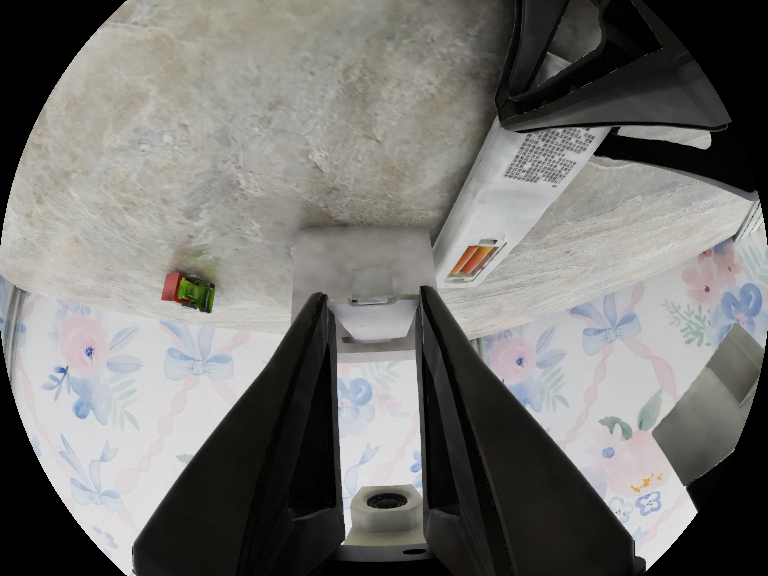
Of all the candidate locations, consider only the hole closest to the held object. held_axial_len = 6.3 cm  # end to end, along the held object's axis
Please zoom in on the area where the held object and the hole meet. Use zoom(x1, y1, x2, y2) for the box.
zoom(330, 270, 450, 390)
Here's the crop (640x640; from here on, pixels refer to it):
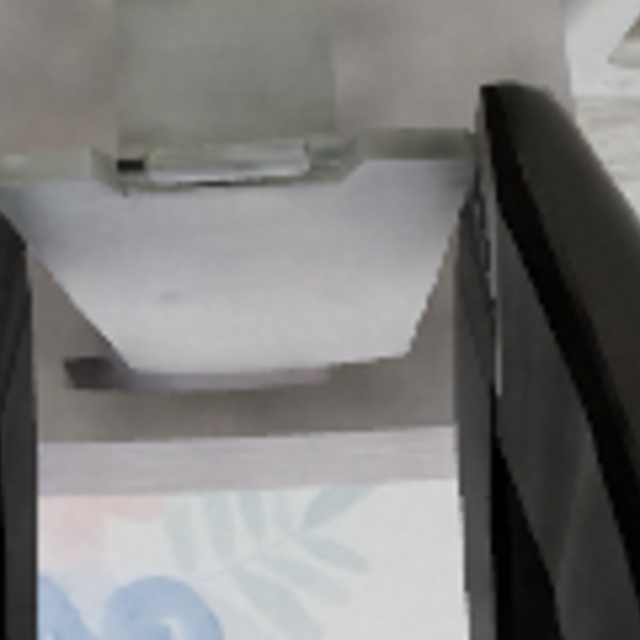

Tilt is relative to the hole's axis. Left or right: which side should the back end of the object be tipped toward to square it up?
Right

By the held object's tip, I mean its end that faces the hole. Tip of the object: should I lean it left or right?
Left.

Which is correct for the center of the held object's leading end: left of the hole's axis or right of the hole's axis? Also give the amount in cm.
right, 0.64 cm

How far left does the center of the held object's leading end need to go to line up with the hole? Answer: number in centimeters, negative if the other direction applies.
0.64

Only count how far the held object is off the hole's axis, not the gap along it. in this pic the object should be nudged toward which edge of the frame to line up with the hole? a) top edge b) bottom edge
a

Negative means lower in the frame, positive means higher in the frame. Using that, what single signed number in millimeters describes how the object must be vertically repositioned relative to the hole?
+0.9 mm

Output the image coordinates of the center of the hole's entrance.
[195, 370]

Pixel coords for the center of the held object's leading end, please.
[268, 356]

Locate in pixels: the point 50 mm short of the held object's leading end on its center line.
[239, 212]

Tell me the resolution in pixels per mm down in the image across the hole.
9.9

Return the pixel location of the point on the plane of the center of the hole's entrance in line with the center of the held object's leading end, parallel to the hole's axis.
[259, 380]

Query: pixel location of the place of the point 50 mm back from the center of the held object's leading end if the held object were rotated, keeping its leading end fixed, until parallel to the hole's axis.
[329, 196]
